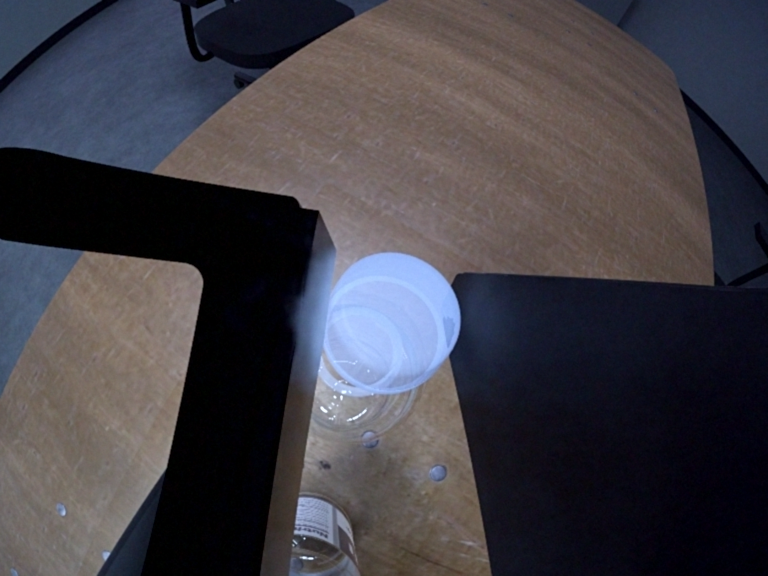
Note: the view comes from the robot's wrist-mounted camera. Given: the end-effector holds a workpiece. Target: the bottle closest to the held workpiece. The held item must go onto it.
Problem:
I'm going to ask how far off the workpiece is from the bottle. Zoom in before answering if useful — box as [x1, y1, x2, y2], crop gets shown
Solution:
[300, 260, 500, 460]
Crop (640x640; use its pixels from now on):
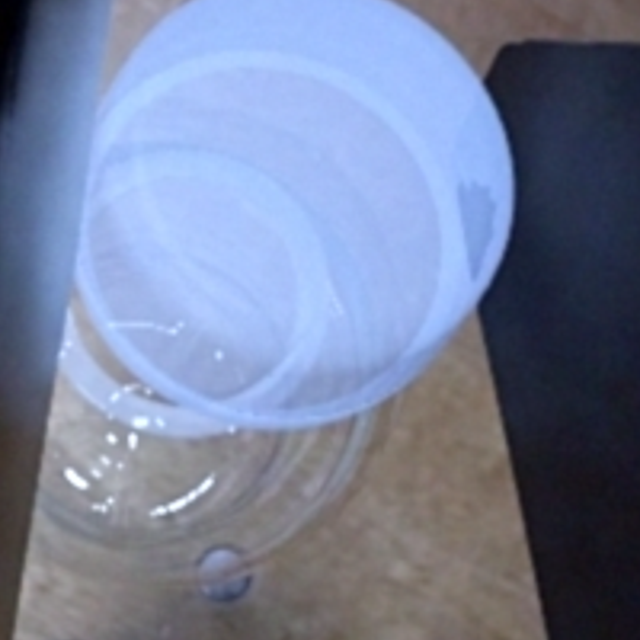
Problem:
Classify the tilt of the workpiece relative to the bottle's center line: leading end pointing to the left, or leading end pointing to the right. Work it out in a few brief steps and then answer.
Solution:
Leading end at (270, 230)
10 mm back along its center line: (304, 177)
If it were straight, that would be at (295, 191)
The difference has a component of 9.7 px to the right
At about 16.18 px/mm, that's 9.7 / 16.18 = 0.6 mm
Its tail end leans asin(0.6 / 10) = 3° that way, so its leading end points to the left
So: Left
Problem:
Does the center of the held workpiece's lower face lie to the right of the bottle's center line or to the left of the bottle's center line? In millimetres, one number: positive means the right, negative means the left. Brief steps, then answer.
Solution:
Leading end at (270, 230), bottle at (186, 288)
Gap along the axis ≈ 35.0 mm
Pushed straight on, it lands at (217, 312)
Its miss has a component of 31.7 px to the right
Scale that way ≈ 10.06 px/mm
Offset = 31.7 / 10.06 = 3.2 mm
So: 3.2
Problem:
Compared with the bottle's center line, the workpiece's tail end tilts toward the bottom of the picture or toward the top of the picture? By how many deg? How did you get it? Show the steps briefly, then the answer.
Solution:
Leading end at (270, 230)
10 mm back along its center line: (304, 177)
If it were straight, that would be at (295, 191)
The difference has a component of 14.0 px toward the top of the picture
At about 15.75 px/mm, that's 14.0 / 15.75 = 0.9 mm
Its tail end leans asin(0.9 / 10) = 5° that way, so its leading end points toward the bottom of the picture
So: 5 degrees up
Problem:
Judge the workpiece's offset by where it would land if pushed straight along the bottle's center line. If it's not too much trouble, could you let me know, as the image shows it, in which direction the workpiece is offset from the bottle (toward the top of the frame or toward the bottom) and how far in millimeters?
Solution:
Toward the bottom of the frame, 2.3 mm
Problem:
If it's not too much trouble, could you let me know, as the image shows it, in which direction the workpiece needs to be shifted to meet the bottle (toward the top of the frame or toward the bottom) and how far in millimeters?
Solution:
Toward the top of the frame, 2.3 mm
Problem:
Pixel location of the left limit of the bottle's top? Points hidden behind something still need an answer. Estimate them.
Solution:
(35, 282)
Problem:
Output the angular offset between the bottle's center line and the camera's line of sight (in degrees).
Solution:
12
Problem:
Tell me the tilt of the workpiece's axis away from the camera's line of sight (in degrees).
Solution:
22
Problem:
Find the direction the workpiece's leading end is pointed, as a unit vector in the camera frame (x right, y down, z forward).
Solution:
[-0.21, 0.43, 0.88]
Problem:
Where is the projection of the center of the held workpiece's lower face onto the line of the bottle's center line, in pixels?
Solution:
(225, 196)
